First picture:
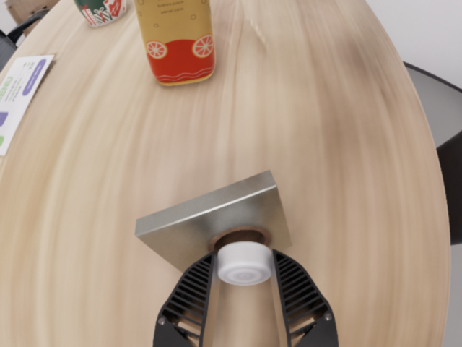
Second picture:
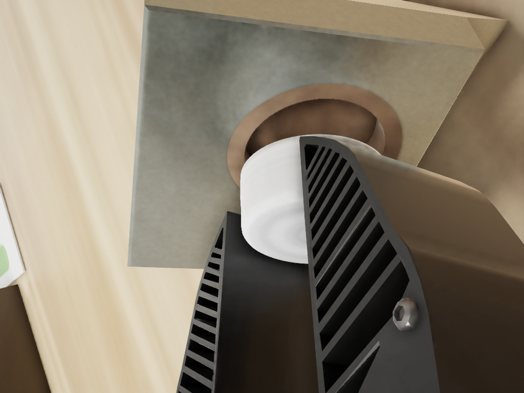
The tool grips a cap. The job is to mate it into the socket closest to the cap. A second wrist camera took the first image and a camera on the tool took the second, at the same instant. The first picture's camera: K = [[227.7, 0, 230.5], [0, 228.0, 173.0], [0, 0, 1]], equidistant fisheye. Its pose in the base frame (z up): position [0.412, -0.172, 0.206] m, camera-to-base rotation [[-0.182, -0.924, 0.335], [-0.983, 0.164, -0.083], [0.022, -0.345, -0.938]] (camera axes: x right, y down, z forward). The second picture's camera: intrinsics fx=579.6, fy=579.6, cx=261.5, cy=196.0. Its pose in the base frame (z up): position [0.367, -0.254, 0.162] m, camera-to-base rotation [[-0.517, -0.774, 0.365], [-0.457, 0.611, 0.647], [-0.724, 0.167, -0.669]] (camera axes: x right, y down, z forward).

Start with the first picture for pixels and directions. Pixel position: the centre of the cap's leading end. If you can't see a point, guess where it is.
[244, 255]
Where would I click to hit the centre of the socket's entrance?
[239, 244]
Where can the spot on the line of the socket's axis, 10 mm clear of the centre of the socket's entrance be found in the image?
[243, 258]
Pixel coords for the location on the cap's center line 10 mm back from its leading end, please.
[244, 270]
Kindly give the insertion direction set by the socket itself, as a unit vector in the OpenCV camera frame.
[-0.17, -0.64, 0.75]
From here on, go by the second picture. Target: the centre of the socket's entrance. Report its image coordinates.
[314, 153]
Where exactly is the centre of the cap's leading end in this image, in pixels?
[313, 178]
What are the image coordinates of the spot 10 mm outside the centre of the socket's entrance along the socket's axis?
[322, 186]
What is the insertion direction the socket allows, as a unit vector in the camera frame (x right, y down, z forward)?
[-0.10, -0.76, 0.64]
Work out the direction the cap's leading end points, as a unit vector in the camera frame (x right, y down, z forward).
[0.01, -0.86, 0.52]
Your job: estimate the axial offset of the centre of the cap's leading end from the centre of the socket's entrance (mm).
9 mm
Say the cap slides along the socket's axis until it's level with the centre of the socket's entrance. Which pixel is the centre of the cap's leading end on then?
[307, 147]
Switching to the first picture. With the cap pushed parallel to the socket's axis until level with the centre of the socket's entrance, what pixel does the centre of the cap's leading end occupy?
[241, 242]
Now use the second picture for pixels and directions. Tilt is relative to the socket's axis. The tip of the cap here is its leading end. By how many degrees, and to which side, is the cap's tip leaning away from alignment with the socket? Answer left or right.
8 degrees, right
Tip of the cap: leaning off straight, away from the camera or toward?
Toward
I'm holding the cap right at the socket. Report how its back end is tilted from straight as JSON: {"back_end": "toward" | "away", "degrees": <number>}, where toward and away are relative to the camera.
{"back_end": "away", "degrees": 8}
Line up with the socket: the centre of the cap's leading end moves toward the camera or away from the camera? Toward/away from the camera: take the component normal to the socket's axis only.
away
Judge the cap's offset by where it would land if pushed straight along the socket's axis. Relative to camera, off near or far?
Near
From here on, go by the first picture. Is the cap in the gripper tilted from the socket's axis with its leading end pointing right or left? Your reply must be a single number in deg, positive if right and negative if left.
+11
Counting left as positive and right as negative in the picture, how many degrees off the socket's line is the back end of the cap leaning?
11°
